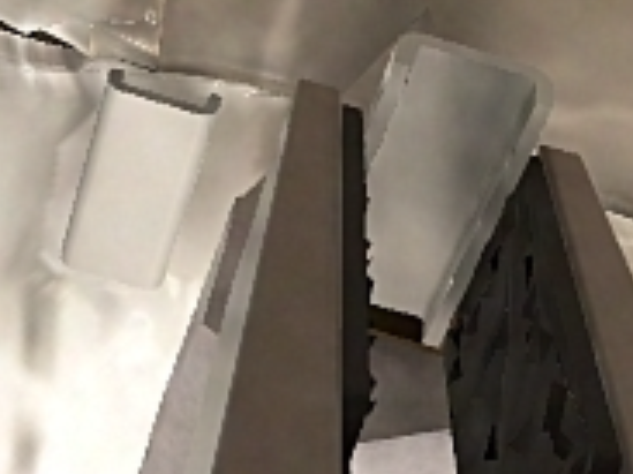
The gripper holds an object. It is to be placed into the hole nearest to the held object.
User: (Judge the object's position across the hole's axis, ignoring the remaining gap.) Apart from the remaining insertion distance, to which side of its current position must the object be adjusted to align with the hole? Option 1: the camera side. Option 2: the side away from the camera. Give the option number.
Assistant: 2
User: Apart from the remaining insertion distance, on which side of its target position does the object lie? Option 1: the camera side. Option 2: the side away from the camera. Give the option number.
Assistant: 1
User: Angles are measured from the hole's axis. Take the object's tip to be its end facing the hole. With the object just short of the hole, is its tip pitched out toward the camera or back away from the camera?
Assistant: Back away from the camera
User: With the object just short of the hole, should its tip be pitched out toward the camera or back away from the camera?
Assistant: Out toward the camera
